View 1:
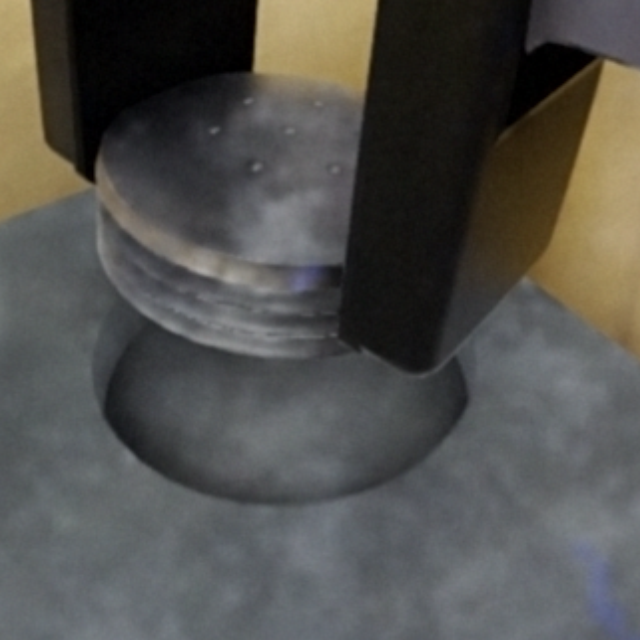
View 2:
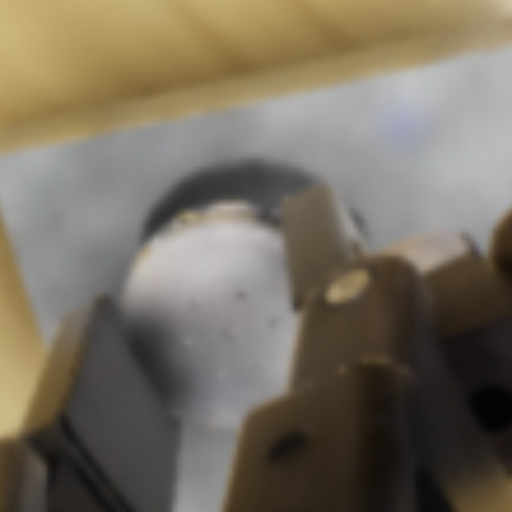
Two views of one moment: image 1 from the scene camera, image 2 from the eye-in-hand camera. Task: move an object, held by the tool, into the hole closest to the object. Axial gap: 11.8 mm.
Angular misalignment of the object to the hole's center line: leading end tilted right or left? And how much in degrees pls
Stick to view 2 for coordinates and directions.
0°

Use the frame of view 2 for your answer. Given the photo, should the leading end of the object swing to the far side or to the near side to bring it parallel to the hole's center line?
Near side

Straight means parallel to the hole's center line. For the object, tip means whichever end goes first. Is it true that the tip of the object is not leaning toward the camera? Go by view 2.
Yes

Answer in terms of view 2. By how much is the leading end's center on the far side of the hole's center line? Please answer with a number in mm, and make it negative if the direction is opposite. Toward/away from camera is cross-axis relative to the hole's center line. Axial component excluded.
0.0
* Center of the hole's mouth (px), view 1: (283, 346)
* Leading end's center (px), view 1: (274, 236)
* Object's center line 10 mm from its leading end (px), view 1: (287, 137)
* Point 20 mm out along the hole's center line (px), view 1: (276, 170)
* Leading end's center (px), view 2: (235, 306)
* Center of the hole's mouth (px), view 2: (253, 272)
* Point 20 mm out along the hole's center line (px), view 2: (245, 337)
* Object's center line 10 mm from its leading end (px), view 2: (231, 332)
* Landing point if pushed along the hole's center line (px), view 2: (240, 270)
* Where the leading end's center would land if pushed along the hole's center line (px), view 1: (278, 332)
